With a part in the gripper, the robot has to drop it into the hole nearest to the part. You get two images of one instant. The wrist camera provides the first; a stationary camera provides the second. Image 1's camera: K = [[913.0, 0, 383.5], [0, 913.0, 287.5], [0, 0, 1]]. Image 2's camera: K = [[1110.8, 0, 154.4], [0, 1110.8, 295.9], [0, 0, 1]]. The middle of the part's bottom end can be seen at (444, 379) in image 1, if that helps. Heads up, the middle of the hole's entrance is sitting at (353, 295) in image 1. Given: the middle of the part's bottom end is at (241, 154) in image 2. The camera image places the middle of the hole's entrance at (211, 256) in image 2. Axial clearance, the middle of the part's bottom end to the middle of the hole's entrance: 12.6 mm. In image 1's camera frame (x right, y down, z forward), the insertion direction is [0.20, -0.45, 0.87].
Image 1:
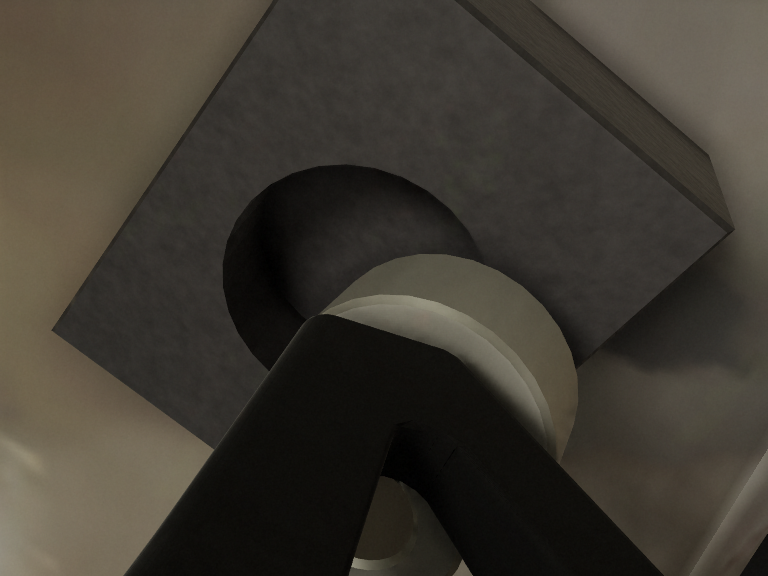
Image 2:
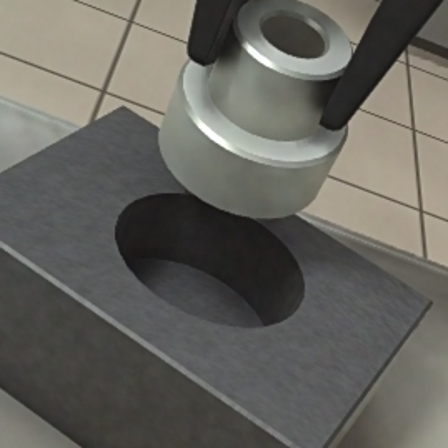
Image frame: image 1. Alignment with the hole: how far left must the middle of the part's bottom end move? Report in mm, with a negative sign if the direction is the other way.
13.4
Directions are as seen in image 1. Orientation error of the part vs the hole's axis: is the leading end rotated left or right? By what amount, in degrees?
Right, 10°
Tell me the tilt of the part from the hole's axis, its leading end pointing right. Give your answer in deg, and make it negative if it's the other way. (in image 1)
10
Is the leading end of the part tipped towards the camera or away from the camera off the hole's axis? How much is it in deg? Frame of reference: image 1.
Away, 1°
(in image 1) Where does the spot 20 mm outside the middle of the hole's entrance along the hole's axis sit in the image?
(310, 382)
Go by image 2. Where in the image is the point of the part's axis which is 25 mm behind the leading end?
(292, 39)
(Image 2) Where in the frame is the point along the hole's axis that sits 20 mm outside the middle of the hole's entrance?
(255, 161)
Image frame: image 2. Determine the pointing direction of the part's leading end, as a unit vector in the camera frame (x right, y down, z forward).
[-0.26, 0.62, 0.74]
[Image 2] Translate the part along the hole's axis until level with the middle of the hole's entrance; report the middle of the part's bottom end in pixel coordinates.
(215, 212)
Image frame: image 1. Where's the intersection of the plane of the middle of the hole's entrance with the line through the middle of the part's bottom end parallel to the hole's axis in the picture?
(458, 324)
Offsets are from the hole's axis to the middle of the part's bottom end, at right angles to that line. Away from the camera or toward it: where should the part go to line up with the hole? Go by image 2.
Toward it
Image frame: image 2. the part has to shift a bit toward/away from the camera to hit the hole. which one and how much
toward, 13.2 mm
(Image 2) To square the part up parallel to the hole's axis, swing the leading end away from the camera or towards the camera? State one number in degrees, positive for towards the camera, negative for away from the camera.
10
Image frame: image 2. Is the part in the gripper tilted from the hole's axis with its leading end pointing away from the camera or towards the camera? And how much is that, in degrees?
Away, 10°
